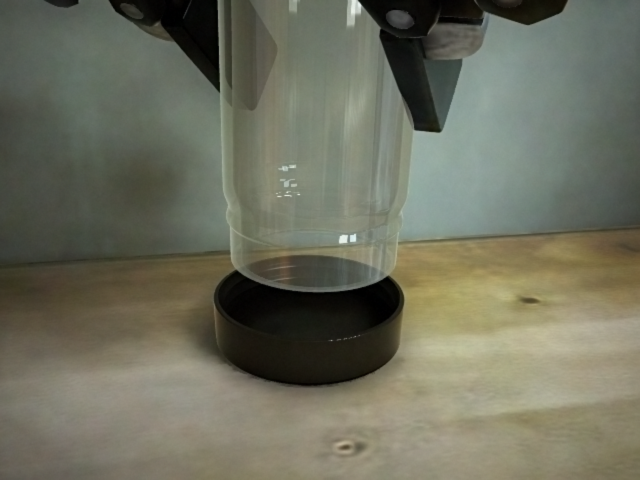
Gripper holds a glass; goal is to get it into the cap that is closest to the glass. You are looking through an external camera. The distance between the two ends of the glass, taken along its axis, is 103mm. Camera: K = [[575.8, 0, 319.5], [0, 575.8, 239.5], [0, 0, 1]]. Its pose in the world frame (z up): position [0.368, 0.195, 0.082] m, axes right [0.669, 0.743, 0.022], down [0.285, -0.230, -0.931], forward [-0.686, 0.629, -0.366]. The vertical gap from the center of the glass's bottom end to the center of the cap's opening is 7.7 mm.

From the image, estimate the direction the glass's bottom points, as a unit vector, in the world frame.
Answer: [-0.01, -0.01, -1.00]
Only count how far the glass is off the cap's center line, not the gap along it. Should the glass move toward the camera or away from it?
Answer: toward
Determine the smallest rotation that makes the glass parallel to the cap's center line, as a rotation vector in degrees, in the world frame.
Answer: [1, 0, 0]
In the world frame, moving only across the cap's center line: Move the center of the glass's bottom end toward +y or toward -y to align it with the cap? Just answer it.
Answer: -y
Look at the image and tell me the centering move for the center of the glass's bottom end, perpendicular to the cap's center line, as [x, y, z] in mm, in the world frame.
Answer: [3.9, -4.7, 0.0]
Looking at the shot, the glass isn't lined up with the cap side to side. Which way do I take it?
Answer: Left
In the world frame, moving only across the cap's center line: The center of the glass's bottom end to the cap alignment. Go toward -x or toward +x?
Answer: +x
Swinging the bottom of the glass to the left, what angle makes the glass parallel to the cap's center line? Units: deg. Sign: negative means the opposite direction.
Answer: -1
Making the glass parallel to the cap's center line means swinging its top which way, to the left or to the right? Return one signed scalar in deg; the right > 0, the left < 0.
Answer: -1
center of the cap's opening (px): (309, 291)
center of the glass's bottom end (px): (313, 256)
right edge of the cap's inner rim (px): (399, 292)
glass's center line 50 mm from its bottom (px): (319, 64)
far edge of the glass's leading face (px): (313, 227)
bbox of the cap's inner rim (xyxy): [217, 255, 399, 338]
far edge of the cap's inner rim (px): (310, 255)
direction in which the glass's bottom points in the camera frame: [-0.03, 0.93, 0.36]
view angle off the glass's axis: 67°
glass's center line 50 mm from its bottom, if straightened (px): (317, 64)
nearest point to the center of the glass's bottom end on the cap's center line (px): (309, 264)
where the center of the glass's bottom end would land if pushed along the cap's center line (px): (313, 281)
